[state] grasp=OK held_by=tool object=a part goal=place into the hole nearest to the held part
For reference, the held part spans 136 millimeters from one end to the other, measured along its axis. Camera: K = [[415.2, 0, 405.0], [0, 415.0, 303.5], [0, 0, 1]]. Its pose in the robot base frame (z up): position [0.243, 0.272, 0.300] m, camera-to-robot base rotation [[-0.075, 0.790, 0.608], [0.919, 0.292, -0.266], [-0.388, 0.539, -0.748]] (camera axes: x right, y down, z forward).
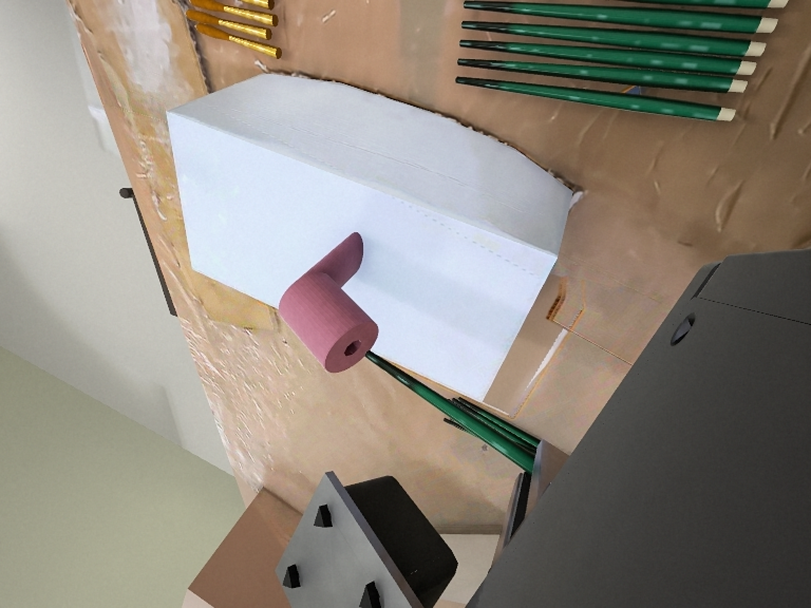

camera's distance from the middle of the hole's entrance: 17.8 cm
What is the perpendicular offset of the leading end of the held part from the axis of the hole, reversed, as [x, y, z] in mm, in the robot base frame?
[-0.6, -1.3, 3.2]
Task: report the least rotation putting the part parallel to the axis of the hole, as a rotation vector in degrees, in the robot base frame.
[14, -2, -2]
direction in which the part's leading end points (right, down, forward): [-0.82, -0.49, 0.30]
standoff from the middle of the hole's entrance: 4.4 mm
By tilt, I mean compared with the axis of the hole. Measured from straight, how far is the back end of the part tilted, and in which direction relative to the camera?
6°, away from the camera
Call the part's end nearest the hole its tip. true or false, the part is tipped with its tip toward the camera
true
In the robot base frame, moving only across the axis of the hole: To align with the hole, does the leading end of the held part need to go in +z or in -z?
+z
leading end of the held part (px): (365, 352)
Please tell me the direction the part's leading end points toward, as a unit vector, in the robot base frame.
[-0.15, -0.97, -0.18]
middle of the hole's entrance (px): (352, 348)
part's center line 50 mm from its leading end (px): (466, 420)
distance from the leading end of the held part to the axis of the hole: 3.5 mm
